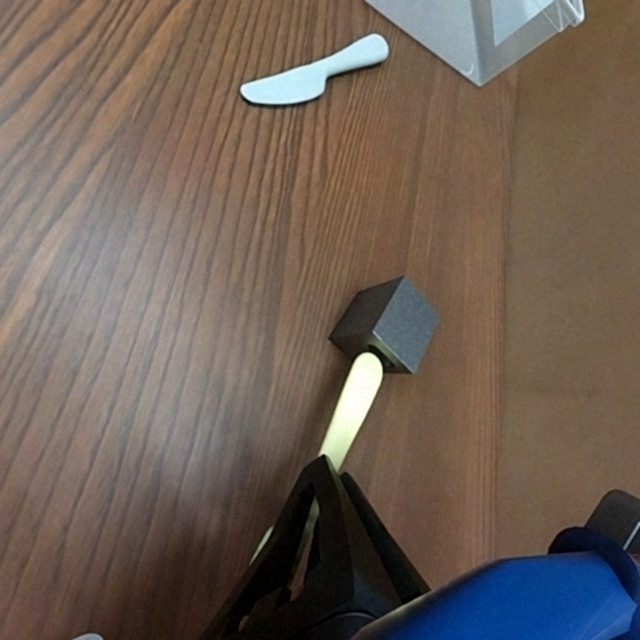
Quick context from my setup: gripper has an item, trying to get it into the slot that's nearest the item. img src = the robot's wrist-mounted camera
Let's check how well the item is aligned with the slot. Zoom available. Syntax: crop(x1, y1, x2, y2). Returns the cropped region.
crop(260, 300, 440, 480)
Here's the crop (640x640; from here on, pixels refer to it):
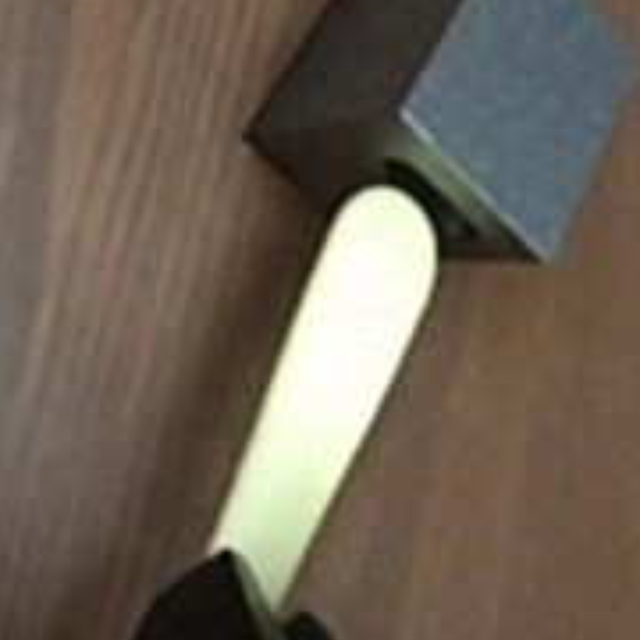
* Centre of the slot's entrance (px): (431, 200)
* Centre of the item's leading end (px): (405, 202)
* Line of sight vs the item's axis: 57°
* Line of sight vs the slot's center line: 64°
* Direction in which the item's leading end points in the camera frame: [0.43, -0.70, 0.57]
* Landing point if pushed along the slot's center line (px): (405, 201)
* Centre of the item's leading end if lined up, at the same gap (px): (430, 201)
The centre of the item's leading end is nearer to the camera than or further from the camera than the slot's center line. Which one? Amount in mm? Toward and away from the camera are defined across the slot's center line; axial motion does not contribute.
Further, 5.4 mm
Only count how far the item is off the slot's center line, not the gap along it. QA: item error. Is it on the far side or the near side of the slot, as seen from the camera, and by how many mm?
Far side, 5.4 mm
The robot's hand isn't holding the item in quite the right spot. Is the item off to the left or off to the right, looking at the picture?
It's off to the left.
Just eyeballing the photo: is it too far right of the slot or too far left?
It's too far left.
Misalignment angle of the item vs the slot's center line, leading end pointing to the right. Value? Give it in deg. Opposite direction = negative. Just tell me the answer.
-5
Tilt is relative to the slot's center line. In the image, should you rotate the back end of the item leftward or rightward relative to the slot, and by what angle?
Leftward, 5°
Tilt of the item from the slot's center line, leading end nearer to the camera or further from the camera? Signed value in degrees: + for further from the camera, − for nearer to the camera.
8
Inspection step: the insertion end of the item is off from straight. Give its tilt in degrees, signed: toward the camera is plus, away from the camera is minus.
-8°
